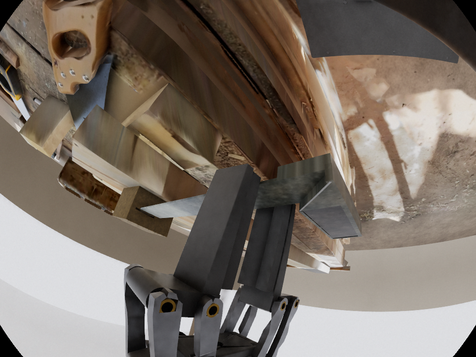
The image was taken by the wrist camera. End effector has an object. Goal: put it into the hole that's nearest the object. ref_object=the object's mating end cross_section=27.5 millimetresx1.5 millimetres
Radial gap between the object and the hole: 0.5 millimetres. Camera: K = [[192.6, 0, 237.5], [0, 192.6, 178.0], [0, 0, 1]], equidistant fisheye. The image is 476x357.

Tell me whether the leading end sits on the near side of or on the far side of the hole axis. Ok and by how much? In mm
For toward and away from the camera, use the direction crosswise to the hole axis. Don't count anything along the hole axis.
Far side, 1.7 mm
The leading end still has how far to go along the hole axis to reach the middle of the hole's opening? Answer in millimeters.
Unclear from this far: probably 6 to 31 mm. A closer look would help.
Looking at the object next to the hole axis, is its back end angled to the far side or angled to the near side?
Near side
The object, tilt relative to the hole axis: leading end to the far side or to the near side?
Far side
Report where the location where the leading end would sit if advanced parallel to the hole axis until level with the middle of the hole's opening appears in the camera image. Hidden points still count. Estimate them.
[146, 212]
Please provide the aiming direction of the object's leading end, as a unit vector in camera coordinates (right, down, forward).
[-0.75, 0.20, 0.64]
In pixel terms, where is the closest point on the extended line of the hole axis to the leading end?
[149, 213]
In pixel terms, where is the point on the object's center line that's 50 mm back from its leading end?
[170, 210]
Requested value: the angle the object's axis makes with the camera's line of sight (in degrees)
23°
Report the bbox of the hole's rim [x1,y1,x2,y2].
[135, 207, 154, 218]
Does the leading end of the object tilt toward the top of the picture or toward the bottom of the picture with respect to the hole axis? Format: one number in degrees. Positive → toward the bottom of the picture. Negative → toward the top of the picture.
5
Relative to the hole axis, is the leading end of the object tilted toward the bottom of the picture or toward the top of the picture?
Down
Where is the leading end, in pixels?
[150, 213]
